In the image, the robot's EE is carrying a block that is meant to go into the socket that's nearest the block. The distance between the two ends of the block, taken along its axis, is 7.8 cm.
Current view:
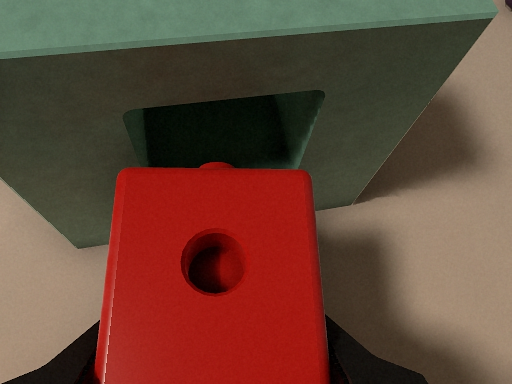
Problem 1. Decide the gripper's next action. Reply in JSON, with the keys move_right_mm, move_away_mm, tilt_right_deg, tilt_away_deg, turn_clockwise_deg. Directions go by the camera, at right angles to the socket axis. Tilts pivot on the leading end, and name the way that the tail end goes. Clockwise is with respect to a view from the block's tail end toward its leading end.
{"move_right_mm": 2.5, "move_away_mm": -4.0, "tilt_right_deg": 9, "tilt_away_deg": 0, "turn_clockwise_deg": 0}
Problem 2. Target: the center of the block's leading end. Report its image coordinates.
(217, 167)
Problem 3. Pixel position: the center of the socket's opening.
(226, 152)
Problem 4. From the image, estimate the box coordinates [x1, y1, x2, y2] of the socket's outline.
[119, 88, 328, 198]
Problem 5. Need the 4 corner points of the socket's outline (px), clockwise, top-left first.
(119, 110), (328, 88), (294, 178), (152, 198)
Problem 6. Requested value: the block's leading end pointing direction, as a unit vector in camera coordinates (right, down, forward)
[-0.03, -0.92, 0.40]
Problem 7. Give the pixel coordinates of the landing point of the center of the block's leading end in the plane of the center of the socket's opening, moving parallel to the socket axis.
(216, 163)
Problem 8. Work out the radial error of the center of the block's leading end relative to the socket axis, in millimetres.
4.7 mm
